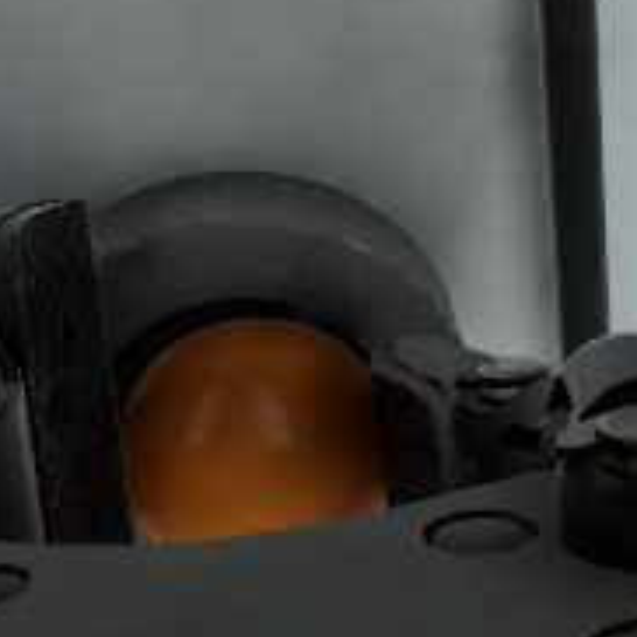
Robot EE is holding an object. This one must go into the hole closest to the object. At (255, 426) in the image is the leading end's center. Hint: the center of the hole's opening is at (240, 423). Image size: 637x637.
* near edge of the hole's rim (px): (231, 298)
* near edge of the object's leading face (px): (248, 315)
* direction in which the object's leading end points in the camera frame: [-0.02, -0.39, 0.92]
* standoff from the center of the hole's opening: 2.5 mm
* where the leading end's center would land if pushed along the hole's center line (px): (254, 411)
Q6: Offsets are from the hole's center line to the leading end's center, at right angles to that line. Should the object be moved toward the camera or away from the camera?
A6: away from the camera
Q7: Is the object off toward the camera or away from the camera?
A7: toward the camera
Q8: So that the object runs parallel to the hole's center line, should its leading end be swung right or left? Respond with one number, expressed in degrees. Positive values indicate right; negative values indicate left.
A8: 0
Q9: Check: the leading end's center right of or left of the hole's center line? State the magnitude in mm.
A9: right, 1.6 mm
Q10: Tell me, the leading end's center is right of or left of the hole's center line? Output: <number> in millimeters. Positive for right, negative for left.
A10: 1.6
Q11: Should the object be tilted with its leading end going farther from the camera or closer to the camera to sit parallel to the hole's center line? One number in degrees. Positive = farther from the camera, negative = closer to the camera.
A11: -1
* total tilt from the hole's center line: 1°
